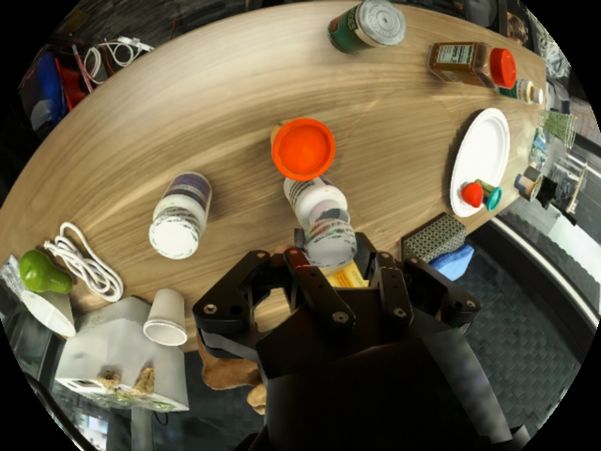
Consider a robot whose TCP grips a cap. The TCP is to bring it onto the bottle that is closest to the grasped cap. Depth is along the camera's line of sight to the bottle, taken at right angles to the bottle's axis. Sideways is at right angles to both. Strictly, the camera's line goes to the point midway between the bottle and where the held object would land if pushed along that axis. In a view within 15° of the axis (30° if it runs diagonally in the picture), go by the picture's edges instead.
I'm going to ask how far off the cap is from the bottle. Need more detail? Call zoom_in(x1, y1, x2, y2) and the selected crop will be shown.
zoom_in(280, 180, 380, 280)
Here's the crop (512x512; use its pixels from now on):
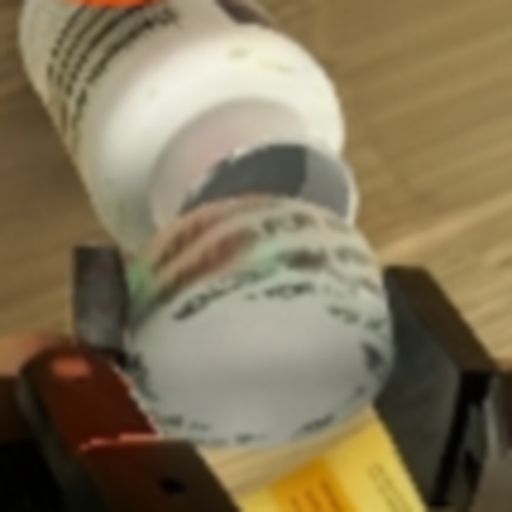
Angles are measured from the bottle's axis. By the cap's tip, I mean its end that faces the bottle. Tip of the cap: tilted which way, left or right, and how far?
17° to the right
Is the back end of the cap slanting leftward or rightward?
It slants leftward.
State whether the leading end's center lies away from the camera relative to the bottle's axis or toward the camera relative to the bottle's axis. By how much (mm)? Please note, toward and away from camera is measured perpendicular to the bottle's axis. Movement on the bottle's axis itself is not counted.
2.3 mm away
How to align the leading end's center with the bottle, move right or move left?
Right
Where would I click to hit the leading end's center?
(251, 287)
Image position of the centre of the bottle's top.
(267, 225)
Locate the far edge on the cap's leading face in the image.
(300, 359)
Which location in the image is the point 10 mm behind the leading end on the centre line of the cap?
(257, 335)
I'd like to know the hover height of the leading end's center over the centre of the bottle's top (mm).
7.0
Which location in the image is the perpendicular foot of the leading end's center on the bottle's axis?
(285, 250)
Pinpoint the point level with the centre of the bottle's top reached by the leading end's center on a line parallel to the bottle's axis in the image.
(234, 261)
